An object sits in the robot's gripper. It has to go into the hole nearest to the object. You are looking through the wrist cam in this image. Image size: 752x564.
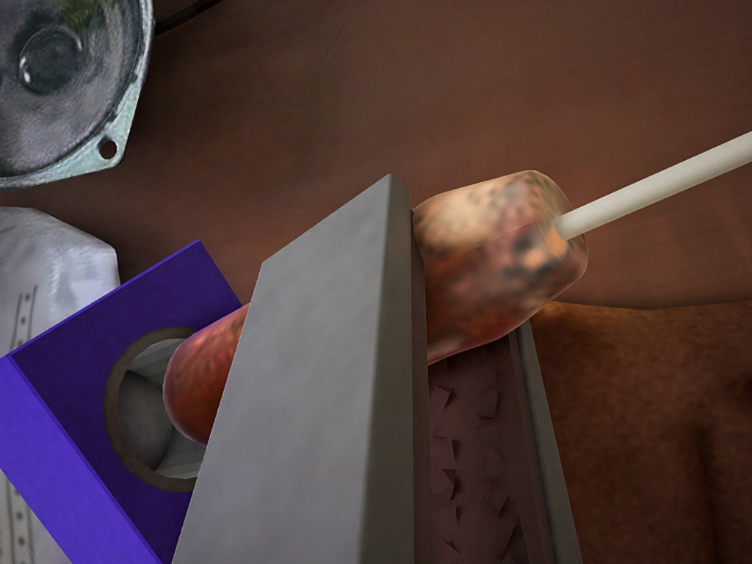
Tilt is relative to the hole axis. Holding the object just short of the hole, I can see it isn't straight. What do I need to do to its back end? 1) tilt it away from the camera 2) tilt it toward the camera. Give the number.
2
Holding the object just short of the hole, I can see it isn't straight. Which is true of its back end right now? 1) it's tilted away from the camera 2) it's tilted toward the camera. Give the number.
1
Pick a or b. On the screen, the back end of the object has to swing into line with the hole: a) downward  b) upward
a
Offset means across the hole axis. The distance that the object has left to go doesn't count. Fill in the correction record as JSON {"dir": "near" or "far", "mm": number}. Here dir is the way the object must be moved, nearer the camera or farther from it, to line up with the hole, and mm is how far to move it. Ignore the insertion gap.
{"dir": "near", "mm": 0.9}
